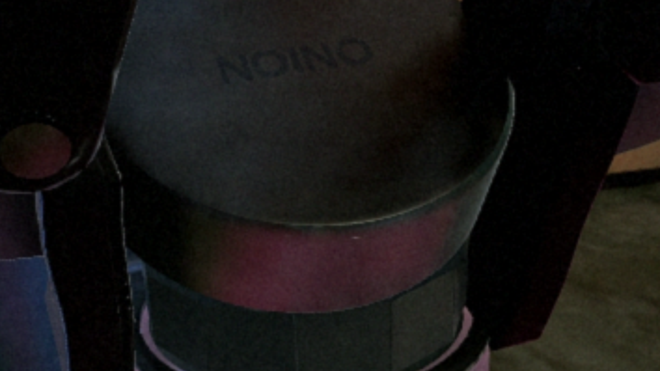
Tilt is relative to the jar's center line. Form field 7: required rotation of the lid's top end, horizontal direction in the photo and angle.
Left, 8.2°
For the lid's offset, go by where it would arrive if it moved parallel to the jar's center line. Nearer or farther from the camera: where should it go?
farther
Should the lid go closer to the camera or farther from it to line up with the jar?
Farther
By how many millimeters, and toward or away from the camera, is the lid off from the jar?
1.2 mm toward the camera.
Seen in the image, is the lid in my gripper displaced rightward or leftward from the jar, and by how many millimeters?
Leftward, 1.5 mm
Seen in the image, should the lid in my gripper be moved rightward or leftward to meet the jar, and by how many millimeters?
Rightward, 1.5 mm
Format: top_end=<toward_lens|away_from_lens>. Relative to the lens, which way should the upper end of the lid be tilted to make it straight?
top_end=away_from_lens
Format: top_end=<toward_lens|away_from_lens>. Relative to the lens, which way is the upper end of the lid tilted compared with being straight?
top_end=toward_lens
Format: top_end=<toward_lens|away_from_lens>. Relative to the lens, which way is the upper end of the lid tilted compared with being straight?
top_end=toward_lens
